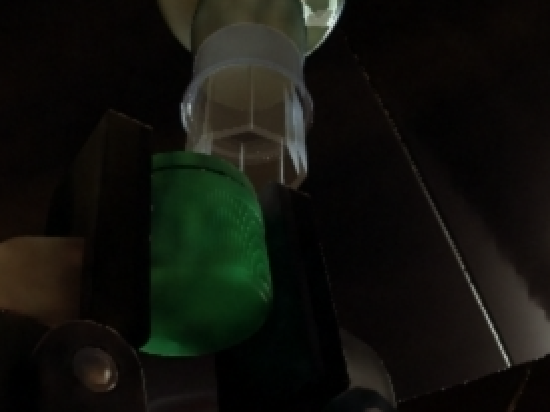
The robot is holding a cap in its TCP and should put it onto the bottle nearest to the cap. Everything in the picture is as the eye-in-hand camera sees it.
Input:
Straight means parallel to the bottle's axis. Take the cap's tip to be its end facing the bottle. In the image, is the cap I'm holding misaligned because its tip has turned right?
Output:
No

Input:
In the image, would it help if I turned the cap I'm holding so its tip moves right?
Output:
Yes

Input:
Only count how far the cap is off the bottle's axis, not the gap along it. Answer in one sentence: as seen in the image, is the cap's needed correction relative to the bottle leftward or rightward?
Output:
Its needed correction is rightward.

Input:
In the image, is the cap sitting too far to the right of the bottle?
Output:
No

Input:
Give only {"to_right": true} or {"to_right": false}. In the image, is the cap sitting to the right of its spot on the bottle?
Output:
{"to_right": false}

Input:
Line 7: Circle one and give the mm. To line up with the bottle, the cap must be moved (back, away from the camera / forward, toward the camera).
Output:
Forward, toward the camera, 2.3 mm

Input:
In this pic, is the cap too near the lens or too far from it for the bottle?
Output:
Too far

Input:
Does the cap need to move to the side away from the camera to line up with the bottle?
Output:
No
